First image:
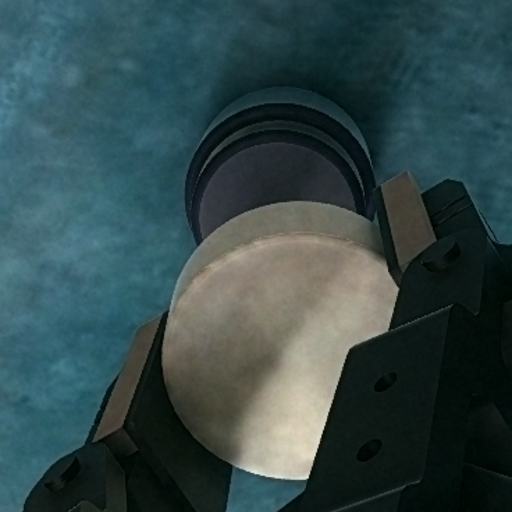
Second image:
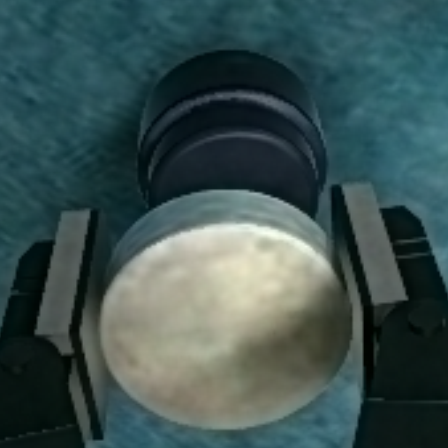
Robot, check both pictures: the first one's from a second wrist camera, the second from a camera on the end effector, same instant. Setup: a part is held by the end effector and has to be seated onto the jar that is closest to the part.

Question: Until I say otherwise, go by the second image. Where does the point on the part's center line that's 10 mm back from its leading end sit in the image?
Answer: [225, 326]
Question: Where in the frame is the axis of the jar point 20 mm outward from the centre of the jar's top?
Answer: [236, 263]
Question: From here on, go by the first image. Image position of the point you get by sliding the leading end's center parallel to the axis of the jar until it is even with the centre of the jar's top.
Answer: [301, 237]
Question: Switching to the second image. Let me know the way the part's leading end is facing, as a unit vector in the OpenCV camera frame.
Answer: [0.04, -0.27, 0.96]
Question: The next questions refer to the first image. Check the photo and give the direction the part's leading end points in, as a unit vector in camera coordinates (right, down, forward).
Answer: [-0.05, -0.23, 0.97]
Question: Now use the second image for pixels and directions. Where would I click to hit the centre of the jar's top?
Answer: [233, 204]
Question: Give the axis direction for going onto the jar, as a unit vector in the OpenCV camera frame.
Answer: [0.04, -0.35, 0.93]
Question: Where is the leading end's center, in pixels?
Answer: [224, 293]
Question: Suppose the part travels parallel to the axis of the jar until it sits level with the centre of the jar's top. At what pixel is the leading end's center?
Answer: [221, 181]
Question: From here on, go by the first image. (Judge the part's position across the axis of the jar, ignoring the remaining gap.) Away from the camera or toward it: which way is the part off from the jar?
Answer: away
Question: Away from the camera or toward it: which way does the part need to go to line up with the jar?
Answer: toward
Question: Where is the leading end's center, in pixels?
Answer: [298, 318]
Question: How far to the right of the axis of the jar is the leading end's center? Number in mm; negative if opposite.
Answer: 5
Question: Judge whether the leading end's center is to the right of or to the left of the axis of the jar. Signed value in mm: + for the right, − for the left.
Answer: 5
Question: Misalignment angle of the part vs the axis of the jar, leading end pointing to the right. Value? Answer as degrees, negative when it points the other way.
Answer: -2.5
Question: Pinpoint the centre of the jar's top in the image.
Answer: [277, 218]
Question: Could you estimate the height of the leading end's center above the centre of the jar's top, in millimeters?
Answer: 36 mm
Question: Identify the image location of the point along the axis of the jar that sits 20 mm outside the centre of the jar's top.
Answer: [273, 257]
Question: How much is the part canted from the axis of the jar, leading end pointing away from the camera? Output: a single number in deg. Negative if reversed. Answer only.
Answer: -4.5
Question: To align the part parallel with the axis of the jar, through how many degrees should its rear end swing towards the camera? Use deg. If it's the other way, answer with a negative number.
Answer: 4.5
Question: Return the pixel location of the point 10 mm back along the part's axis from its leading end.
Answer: [299, 353]
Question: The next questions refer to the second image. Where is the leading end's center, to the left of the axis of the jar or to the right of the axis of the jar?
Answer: left
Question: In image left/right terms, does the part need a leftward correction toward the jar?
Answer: No
